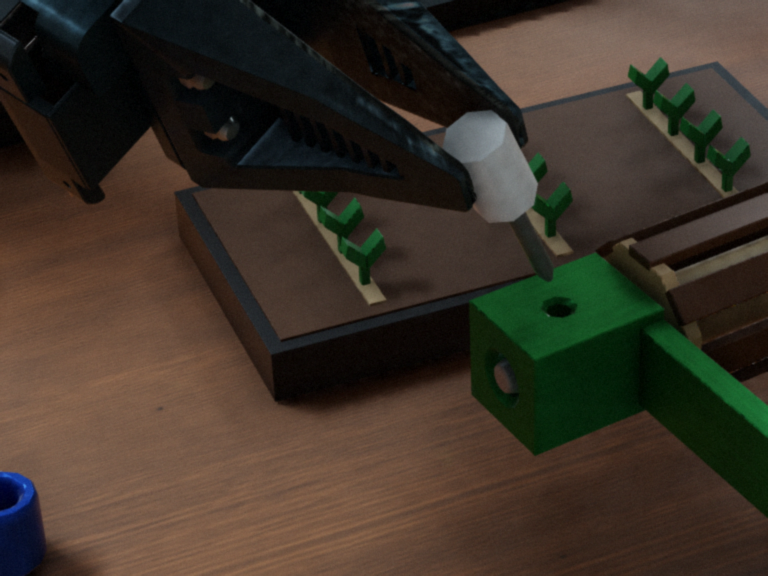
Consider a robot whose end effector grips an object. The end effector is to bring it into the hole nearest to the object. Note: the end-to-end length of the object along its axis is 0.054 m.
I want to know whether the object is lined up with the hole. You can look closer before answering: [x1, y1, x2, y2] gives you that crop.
[440, 120, 660, 340]
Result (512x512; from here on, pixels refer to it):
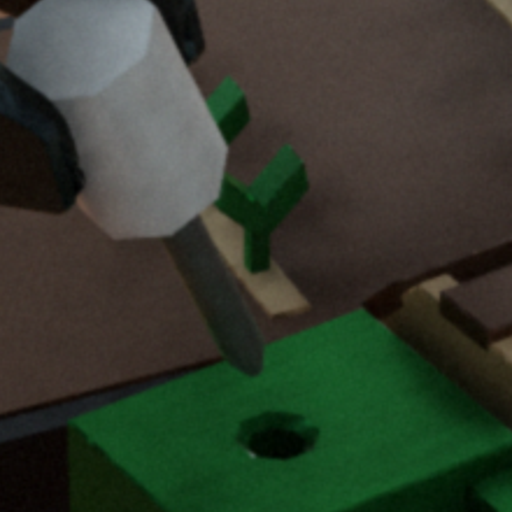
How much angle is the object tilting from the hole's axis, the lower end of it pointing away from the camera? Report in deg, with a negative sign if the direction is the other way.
19
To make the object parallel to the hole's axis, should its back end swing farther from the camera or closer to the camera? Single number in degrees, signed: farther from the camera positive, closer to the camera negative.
19
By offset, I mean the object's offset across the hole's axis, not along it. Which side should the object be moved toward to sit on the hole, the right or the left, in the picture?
right
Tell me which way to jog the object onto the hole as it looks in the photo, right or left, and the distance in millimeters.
Right, 2.2 millimeters
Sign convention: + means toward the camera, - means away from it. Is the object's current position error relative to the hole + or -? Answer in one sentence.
The error is -.
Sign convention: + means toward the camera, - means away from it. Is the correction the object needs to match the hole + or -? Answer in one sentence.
The correction is +.
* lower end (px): (255, 370)
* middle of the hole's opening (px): (277, 435)
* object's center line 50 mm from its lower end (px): (93, 63)
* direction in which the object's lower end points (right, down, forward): [0.35, 0.56, 0.75]
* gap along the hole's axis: 6.6 mm
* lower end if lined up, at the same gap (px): (277, 381)
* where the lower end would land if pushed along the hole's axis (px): (255, 424)
